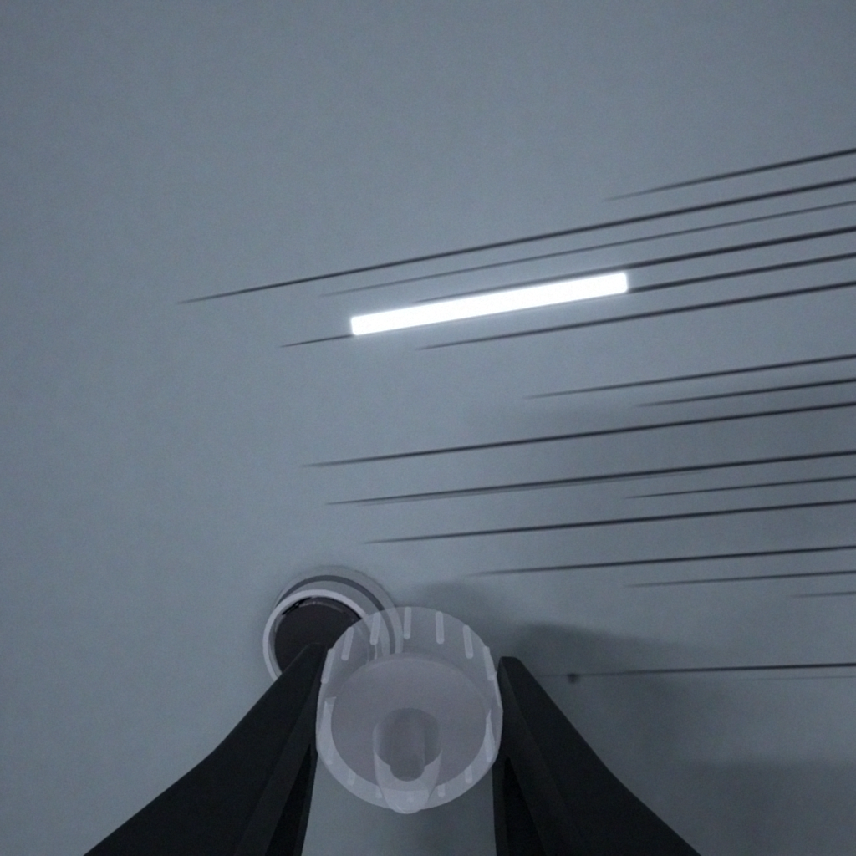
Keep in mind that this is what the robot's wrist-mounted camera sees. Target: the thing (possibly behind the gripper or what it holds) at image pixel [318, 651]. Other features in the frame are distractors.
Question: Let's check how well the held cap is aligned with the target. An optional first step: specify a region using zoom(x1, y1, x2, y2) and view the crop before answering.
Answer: zoom(290, 406, 740, 856)
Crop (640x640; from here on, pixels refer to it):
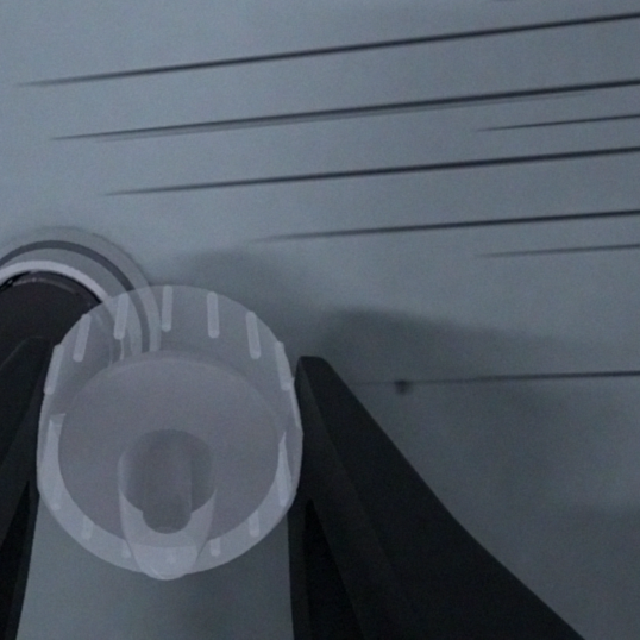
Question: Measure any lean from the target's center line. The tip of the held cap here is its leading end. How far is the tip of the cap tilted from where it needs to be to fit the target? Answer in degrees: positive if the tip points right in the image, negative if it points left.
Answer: -12.1°
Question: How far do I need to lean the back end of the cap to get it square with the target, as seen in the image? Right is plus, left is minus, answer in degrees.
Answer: -12.1°
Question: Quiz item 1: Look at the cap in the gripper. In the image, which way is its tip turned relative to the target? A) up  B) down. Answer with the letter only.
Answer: A
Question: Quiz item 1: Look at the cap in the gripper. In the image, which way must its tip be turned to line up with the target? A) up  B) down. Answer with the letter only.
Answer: B
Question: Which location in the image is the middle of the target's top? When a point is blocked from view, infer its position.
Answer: (39, 349)
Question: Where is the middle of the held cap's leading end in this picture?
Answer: (170, 396)
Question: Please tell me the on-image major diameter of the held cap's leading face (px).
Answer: 253 px
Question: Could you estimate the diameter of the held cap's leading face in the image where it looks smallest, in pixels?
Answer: 223 px
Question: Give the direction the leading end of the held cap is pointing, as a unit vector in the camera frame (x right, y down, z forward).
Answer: [-0.01, -0.23, 0.97]
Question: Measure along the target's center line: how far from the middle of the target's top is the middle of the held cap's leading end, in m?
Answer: 0.0125 m
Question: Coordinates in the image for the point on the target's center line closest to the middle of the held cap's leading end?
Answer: (2, 392)
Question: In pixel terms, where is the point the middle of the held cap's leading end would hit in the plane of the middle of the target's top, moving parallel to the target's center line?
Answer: (191, 351)
